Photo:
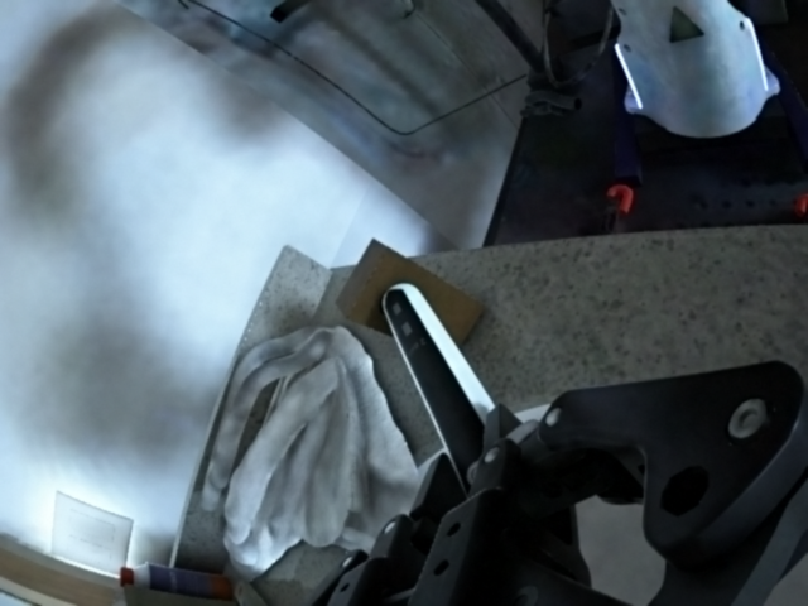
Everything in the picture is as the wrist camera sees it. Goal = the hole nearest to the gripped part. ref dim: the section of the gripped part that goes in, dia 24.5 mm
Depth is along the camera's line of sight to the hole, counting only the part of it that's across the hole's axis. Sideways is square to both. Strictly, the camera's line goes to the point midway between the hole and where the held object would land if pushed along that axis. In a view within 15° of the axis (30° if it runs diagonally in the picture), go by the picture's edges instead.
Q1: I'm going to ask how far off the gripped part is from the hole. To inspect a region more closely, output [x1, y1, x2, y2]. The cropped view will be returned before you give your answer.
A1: [340, 230, 530, 420]
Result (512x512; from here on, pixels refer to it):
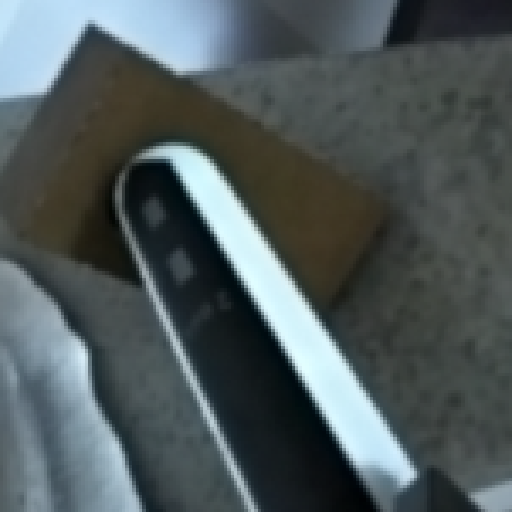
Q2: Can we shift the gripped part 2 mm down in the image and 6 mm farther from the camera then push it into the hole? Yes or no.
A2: No. Swing the gripped part's tail end 12° up in the image, pivoting on its leading end. Then make that move, and push it straight in.
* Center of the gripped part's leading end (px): (164, 186)
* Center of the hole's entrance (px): (162, 196)
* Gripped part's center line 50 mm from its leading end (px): (238, 325)
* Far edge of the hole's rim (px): (197, 227)
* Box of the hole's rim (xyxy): [106, 140, 214, 249]
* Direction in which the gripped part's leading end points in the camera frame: [-0.28, -0.52, 0.81]
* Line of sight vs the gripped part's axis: 35°
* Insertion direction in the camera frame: [-0.44, -0.39, 0.81]
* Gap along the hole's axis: 7 mm
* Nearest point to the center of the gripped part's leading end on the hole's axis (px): (175, 208)
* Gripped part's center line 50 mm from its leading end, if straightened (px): (283, 289)
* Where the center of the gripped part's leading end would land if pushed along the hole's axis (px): (151, 174)
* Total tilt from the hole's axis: 12°
